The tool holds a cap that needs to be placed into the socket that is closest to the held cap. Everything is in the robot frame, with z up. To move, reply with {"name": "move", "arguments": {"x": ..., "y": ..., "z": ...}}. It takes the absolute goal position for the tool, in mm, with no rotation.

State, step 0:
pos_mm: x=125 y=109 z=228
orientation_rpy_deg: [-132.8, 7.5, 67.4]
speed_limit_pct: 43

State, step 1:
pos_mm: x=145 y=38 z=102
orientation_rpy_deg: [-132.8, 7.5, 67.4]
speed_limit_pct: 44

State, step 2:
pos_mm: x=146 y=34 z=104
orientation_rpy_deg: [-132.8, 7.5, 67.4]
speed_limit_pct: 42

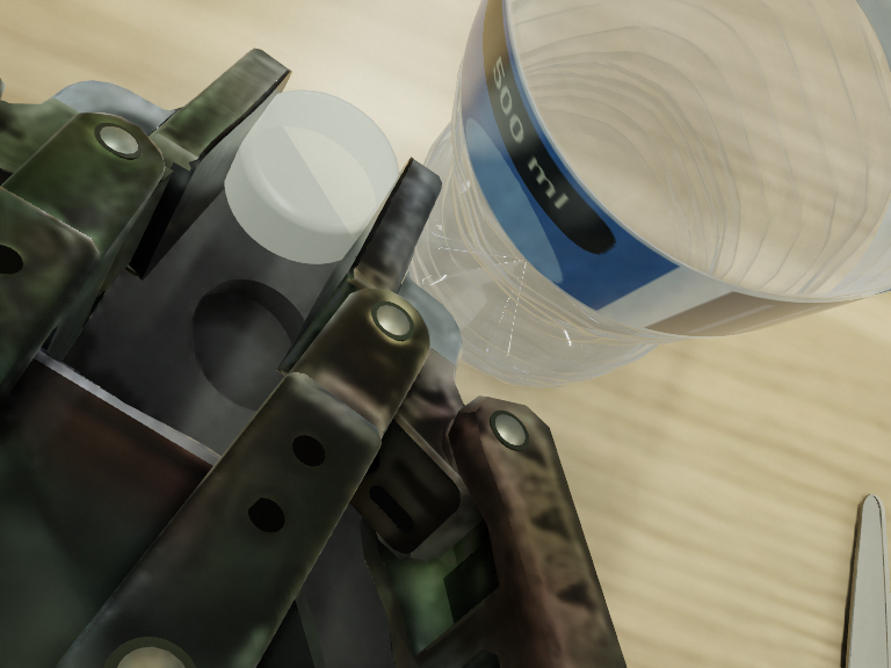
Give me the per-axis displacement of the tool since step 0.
x=21 y=-75 z=-124
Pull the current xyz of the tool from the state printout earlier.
x=146 y=34 z=104
